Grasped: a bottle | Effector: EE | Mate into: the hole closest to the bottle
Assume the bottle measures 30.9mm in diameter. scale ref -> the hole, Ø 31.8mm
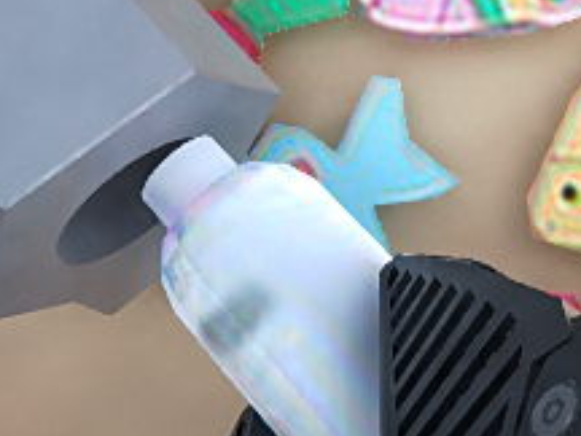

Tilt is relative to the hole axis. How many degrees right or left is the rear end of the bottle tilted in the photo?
2° right.
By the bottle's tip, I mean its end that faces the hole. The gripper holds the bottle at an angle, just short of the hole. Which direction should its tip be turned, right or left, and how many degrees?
Right, 2 degrees
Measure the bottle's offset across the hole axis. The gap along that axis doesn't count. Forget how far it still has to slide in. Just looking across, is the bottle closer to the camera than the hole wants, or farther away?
closer
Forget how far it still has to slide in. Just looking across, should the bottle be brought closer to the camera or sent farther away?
farther away
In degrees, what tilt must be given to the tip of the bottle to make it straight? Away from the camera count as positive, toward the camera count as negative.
+2°
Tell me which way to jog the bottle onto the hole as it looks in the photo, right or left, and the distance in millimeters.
Left, 9 millimeters
